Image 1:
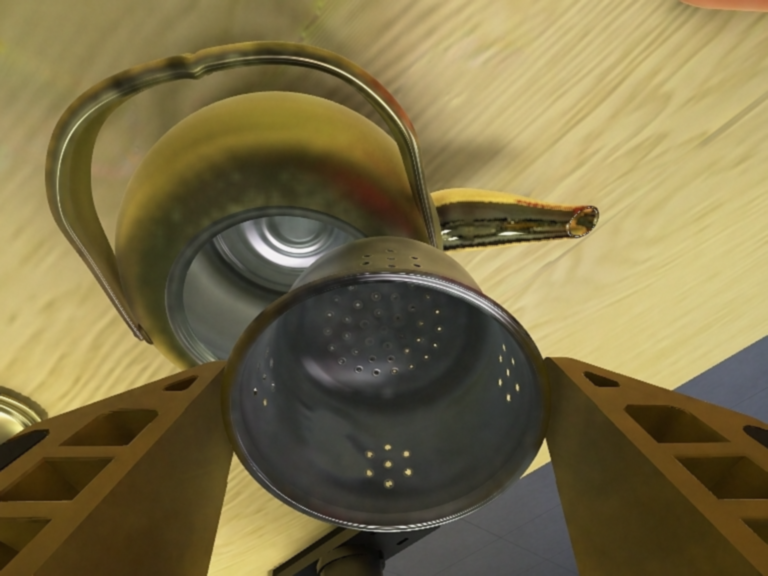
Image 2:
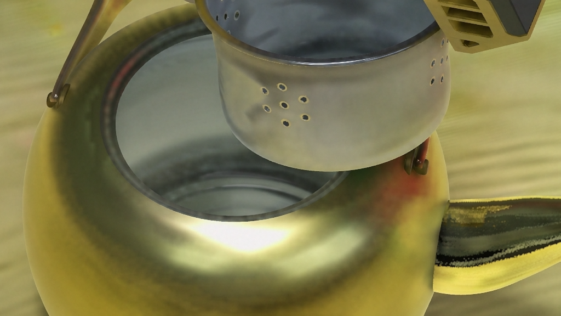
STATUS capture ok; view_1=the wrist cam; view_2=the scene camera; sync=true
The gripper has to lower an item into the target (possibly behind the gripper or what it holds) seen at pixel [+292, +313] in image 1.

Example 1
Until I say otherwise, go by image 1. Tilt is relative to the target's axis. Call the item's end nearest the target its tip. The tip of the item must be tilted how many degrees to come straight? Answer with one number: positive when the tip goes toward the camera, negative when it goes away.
+9°
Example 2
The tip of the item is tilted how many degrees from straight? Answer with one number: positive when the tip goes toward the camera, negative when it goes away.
-9°
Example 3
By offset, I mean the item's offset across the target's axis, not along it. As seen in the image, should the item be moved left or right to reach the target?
Left
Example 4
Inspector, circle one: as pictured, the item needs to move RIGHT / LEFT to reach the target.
Left
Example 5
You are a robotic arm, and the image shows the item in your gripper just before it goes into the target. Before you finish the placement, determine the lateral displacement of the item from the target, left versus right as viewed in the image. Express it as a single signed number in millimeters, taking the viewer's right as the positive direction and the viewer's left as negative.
+31 mm
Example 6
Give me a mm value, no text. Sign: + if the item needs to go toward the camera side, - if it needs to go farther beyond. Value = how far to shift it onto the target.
-1
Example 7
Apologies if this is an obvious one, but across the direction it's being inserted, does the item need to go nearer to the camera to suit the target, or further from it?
further
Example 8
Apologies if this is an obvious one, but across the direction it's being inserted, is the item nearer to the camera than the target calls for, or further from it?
nearer
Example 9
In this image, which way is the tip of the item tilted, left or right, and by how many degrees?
Right, 9 degrees
